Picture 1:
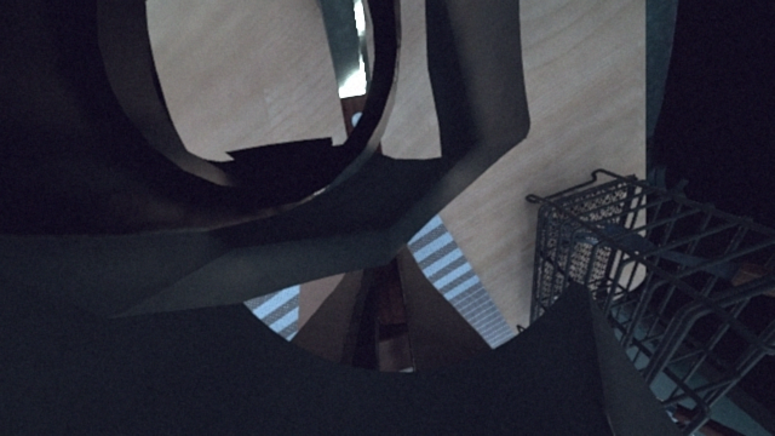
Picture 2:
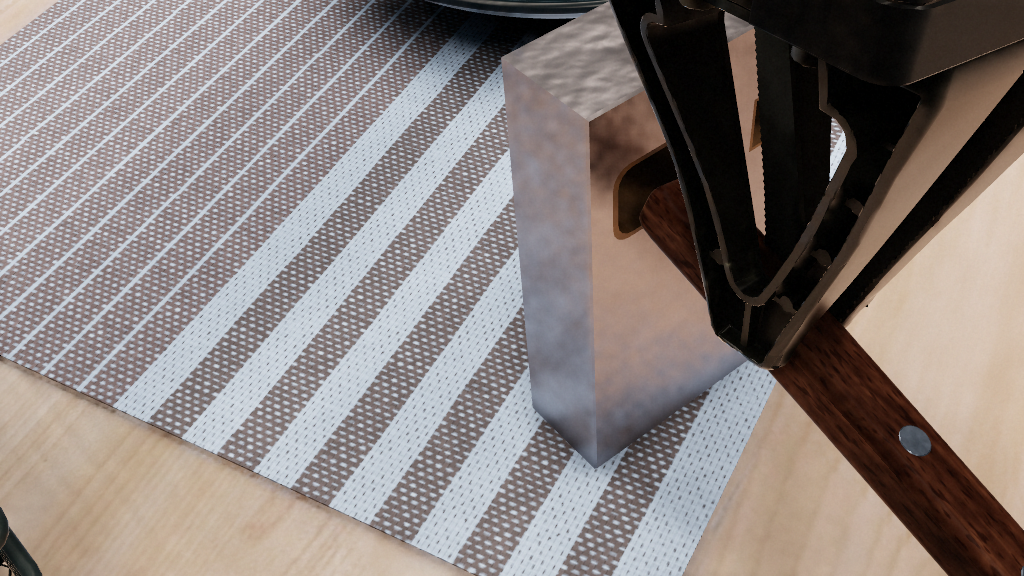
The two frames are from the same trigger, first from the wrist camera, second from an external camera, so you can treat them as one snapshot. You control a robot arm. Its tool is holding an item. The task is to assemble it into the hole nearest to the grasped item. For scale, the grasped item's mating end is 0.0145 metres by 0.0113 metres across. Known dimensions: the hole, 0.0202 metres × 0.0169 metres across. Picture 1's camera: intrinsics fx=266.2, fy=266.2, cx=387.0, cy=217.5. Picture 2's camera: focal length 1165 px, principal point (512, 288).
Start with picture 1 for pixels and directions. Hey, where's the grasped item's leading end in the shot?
(395, 317)
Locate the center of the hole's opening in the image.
(391, 320)
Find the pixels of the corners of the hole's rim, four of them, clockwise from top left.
(368, 313), (405, 301), (416, 329), (375, 342)
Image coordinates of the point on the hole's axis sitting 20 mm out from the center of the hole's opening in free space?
(385, 294)
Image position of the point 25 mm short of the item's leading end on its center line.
(387, 272)
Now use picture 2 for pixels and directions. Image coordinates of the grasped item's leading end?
(668, 192)
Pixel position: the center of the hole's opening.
(657, 184)
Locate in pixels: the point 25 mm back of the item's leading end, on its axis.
(754, 290)
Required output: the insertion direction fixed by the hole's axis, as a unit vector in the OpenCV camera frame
[-0.61, -0.55, 0.56]
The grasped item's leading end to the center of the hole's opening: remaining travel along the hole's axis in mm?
4.9 mm
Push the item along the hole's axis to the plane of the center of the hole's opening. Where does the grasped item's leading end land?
(650, 179)
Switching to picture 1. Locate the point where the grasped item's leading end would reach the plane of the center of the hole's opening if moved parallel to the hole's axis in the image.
(396, 323)
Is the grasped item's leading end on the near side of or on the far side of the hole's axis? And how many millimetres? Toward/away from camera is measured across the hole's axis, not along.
2.3 mm to the near side
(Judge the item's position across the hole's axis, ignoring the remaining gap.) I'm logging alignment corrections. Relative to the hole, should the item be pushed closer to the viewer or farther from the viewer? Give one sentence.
It should be pushed farther from the viewer.
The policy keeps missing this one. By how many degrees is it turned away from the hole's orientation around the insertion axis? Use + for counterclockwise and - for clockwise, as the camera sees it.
-12°
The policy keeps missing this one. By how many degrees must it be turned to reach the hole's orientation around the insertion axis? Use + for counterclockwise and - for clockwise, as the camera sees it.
12°
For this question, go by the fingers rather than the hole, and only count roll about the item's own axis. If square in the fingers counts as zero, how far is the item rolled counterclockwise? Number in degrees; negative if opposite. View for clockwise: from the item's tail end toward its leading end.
0
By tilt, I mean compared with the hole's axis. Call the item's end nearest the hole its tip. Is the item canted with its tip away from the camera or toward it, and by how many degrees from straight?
Tip toward the camera, 15°
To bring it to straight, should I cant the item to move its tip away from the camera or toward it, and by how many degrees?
Tip away from the camera, 15°
